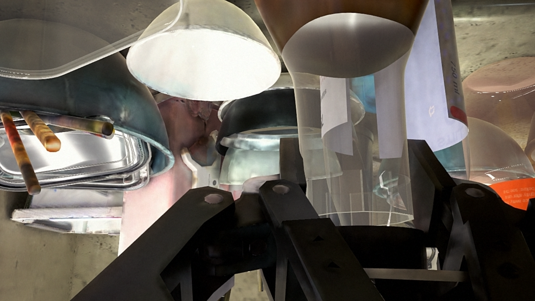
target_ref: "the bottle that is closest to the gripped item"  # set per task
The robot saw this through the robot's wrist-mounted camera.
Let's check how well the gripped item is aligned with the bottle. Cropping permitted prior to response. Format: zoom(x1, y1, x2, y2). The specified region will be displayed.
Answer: zoom(230, 71, 460, 301)
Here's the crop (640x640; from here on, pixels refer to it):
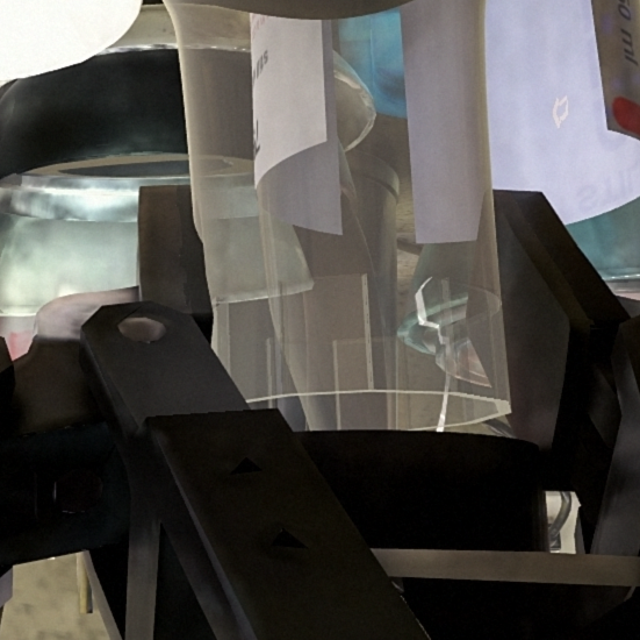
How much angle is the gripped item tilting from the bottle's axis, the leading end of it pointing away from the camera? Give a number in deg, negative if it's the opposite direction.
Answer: -1
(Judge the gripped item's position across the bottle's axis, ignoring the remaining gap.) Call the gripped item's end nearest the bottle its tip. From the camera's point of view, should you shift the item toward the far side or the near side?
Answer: The near side
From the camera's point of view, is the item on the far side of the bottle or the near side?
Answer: The far side
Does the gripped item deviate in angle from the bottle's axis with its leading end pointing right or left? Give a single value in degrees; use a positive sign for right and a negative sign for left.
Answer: 1
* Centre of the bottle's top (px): (352, 414)
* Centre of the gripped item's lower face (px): (358, 450)
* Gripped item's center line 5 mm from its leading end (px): (360, 493)
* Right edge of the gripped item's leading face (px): (542, 449)
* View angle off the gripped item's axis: 84°
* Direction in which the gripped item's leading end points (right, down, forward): [0.02, -0.96, 0.27]
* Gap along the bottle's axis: 3.6 mm
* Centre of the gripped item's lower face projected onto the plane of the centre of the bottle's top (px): (357, 419)
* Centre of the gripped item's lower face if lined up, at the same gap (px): (354, 445)
